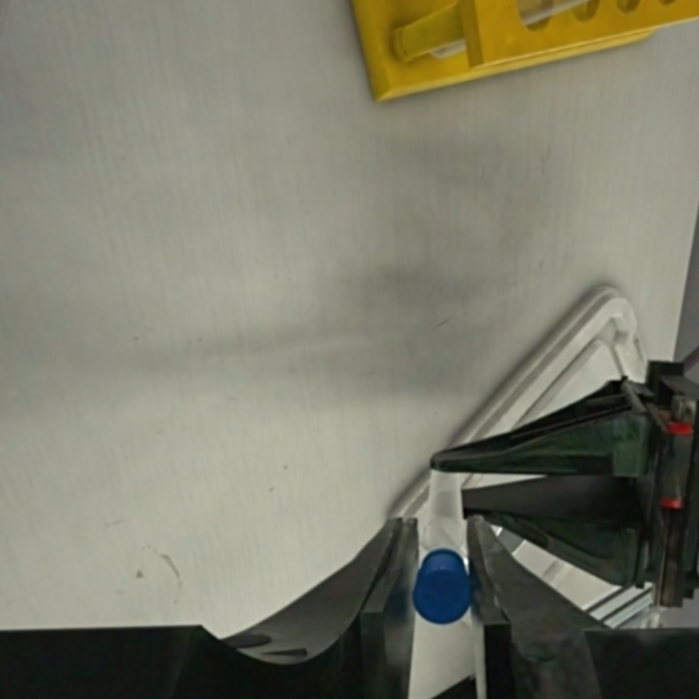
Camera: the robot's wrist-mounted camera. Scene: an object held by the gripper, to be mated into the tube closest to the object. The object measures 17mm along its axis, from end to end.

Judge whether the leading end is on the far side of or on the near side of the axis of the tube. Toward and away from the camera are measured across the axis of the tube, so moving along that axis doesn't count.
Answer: Near side
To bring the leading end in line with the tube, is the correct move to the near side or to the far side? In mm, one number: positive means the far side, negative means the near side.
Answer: 5
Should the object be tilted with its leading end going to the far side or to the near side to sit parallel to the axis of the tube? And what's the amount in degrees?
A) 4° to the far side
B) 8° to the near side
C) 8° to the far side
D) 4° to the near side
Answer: D
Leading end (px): (443, 567)
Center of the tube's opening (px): (444, 536)
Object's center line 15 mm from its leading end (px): (441, 594)
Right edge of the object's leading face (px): (465, 567)
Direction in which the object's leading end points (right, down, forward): [0.01, -0.18, 0.98]
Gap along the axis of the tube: 29 mm
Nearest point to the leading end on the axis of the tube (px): (443, 583)
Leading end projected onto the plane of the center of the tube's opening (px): (444, 522)
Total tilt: 4°
